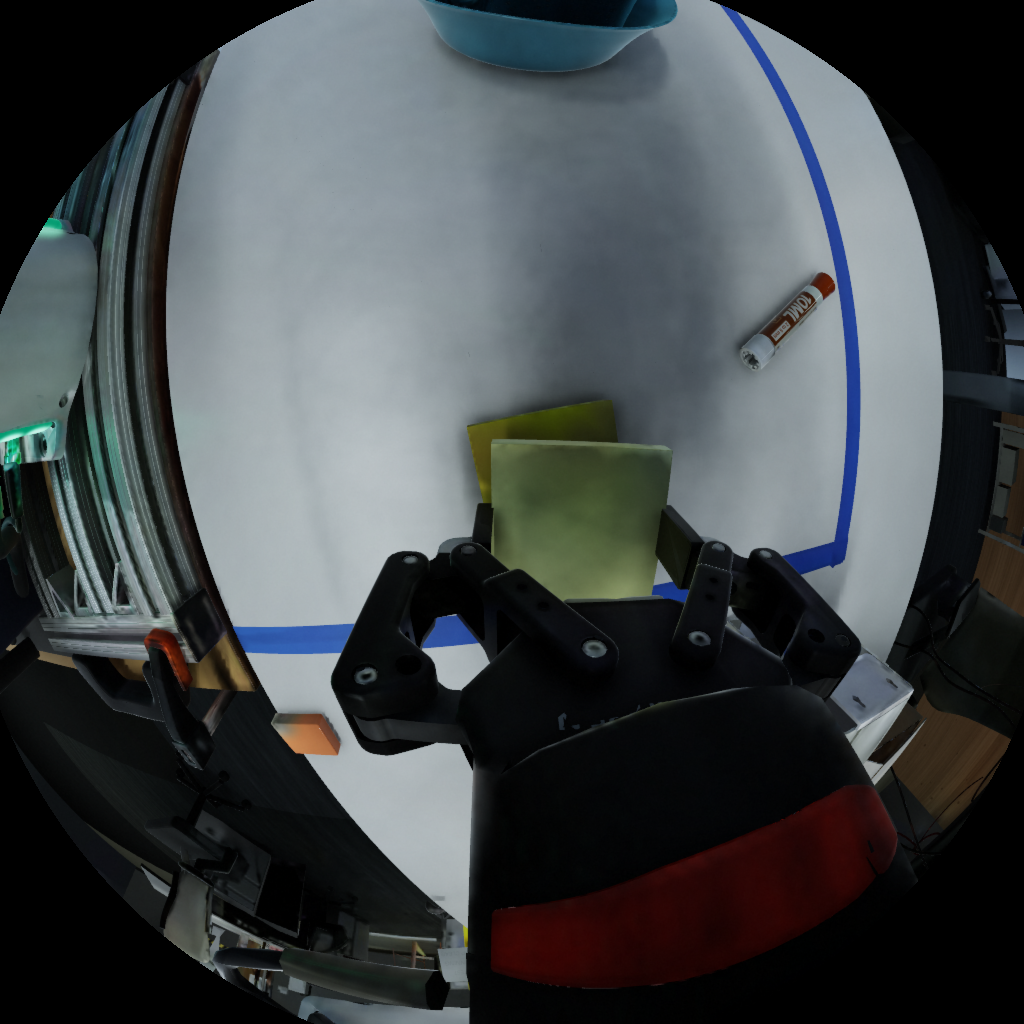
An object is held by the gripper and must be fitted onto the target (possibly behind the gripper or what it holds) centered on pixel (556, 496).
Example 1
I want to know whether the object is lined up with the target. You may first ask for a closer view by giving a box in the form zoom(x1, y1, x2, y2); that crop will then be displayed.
zoom(340, 320, 700, 680)
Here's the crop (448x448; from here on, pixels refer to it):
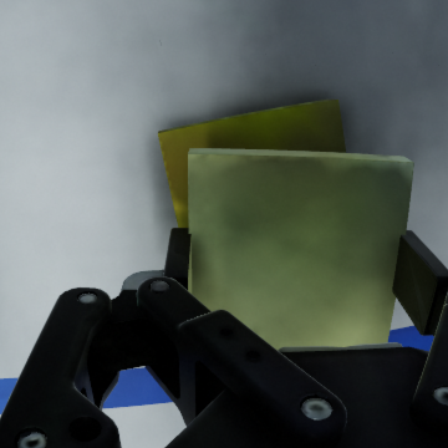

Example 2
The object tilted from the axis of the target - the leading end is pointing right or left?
right

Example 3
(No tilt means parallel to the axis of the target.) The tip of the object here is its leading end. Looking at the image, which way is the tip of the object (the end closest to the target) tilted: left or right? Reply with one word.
right

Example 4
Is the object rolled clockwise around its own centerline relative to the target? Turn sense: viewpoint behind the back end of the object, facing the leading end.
yes

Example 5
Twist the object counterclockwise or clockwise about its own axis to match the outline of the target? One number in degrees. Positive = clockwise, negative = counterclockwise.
-12

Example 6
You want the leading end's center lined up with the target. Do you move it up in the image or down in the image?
up
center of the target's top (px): (269, 220)
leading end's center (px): (295, 254)
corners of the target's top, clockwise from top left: (156, 132), (339, 98), (362, 294), (201, 333)
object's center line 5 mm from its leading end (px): (298, 259)
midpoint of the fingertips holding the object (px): (292, 243)
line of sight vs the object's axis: 24 degrees
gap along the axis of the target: 31 mm
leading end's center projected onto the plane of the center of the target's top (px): (276, 231)
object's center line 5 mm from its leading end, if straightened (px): (299, 258)
